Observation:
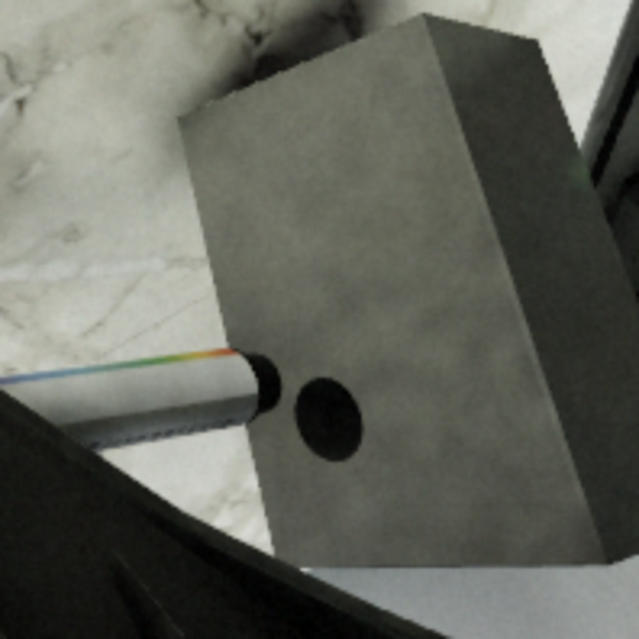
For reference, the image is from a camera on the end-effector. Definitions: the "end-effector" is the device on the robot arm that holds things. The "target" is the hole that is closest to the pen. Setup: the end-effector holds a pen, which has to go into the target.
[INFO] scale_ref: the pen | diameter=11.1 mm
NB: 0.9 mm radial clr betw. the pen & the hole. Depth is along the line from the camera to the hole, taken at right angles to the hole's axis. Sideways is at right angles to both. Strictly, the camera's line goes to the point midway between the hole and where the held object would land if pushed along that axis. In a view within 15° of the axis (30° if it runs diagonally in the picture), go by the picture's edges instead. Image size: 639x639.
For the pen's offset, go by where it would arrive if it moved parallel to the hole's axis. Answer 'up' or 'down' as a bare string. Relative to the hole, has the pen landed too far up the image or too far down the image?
up

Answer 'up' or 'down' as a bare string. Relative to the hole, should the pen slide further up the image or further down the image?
down

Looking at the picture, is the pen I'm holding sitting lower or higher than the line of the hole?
higher

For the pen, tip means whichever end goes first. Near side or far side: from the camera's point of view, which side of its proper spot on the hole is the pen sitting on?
Near side
